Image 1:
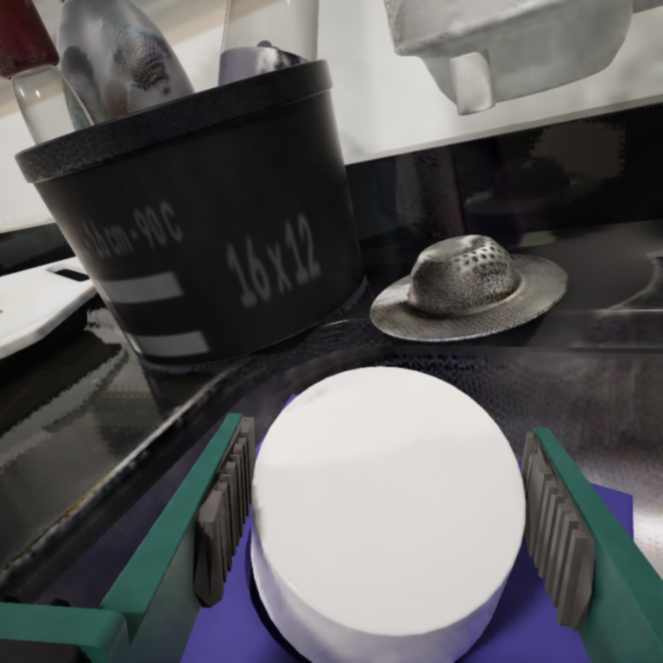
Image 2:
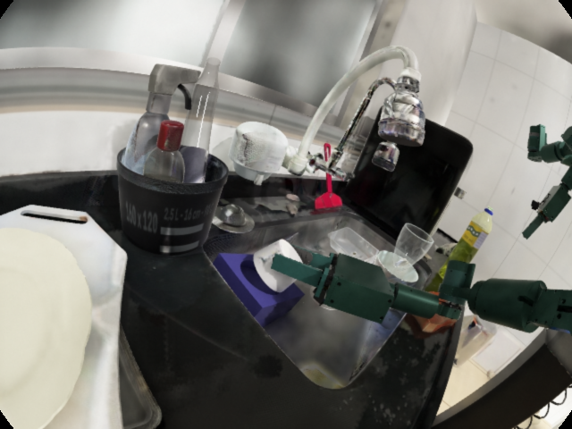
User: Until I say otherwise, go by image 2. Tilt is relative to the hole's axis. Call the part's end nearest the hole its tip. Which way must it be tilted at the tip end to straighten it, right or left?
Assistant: right
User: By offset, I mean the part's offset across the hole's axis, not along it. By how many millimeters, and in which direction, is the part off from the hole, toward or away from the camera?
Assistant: 2.7 mm away from the camera
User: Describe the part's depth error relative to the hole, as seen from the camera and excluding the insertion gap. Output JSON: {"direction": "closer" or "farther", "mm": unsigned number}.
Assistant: {"direction": "farther", "mm": 2.7}
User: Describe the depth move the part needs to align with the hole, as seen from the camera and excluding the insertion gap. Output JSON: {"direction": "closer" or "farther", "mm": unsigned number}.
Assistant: {"direction": "closer", "mm": 2.7}
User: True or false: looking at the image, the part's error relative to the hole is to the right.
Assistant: True
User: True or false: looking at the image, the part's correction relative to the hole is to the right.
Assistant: False
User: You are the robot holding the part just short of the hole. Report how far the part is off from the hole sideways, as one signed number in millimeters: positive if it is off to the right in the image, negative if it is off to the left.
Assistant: +5.2 mm
